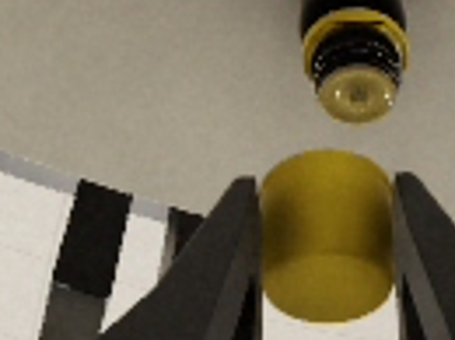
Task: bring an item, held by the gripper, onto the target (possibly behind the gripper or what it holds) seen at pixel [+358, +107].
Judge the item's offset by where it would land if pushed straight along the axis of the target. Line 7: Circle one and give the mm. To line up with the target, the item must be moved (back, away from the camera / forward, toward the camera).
Back, away from the camera, 7 mm
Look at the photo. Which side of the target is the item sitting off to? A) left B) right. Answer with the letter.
A
